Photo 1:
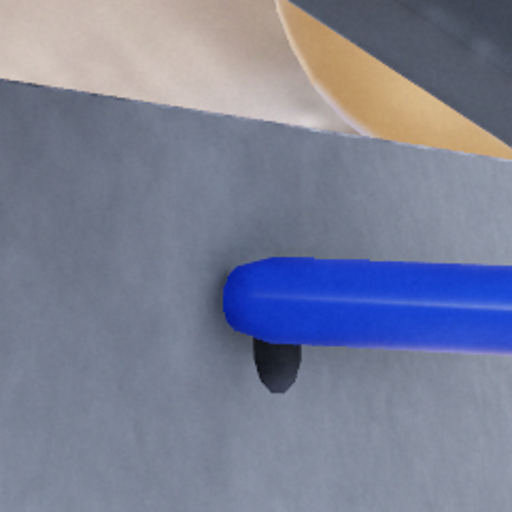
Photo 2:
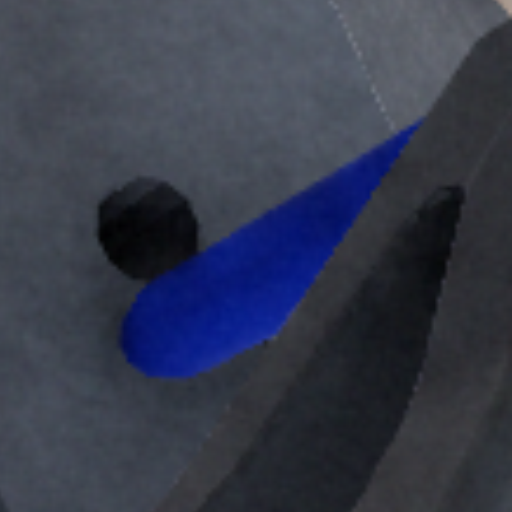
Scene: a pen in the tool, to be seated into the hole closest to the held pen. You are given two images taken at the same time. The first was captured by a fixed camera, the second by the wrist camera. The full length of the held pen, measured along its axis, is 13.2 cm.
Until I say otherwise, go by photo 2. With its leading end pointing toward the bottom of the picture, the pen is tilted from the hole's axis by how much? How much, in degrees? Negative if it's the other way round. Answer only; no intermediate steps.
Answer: +1
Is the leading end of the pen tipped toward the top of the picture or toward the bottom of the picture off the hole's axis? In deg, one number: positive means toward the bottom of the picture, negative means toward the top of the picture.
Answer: +1
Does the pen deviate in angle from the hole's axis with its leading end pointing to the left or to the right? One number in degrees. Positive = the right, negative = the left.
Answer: -4
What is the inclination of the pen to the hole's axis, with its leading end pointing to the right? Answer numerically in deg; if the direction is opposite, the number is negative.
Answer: -4
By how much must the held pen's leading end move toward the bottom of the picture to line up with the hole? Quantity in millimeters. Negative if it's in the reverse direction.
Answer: -9.2
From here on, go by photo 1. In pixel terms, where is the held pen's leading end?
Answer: (240, 298)
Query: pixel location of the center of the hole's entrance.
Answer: (277, 346)
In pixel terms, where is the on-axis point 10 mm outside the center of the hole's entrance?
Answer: (372, 344)
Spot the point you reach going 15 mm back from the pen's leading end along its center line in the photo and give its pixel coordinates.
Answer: (385, 305)
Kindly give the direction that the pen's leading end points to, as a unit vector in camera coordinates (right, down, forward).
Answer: [-0.86, -0.01, 0.52]
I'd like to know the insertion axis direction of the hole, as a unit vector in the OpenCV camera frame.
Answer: [-0.86, 0.06, 0.51]
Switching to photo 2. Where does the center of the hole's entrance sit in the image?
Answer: (148, 229)
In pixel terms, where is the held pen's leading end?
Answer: (153, 340)
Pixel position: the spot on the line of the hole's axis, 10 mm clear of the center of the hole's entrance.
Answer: (199, 193)
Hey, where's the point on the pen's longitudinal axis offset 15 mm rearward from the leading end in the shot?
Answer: (247, 288)
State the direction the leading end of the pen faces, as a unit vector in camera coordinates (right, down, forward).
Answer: [-0.42, 0.33, 0.84]
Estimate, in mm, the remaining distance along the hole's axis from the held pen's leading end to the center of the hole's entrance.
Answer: 1.0 mm
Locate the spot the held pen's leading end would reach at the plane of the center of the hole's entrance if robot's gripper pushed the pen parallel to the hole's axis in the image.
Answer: (148, 343)
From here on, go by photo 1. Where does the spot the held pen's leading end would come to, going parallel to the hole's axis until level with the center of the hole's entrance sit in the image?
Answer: (230, 298)
